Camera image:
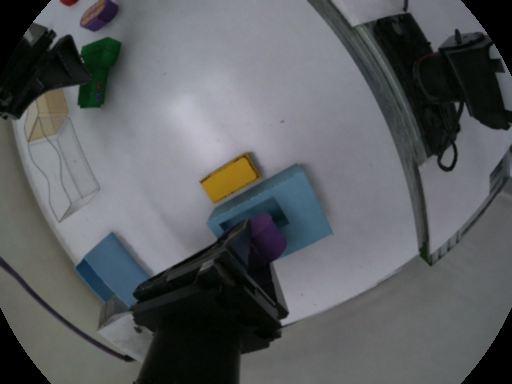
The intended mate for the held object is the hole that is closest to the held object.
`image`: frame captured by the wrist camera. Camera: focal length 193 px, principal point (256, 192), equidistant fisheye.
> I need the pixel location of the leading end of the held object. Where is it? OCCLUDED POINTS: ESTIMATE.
(253, 231)
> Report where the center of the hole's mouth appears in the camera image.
(253, 224)
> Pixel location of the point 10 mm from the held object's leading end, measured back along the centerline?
(251, 237)
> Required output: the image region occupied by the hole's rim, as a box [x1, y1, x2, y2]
[218, 195, 289, 248]
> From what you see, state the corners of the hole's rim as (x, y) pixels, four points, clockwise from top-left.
(218, 224), (273, 195), (289, 223), (236, 248)
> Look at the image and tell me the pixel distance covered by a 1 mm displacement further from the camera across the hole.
0.8
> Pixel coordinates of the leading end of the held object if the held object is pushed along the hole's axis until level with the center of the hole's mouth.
(253, 229)
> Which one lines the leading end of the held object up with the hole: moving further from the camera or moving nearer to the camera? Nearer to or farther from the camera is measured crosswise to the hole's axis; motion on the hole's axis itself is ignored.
Nearer
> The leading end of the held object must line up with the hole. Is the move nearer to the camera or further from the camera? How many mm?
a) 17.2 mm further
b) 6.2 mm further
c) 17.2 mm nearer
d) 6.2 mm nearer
d
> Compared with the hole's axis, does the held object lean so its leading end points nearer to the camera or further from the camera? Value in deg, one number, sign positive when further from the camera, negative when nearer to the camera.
-6
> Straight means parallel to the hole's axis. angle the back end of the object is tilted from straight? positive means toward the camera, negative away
-6°
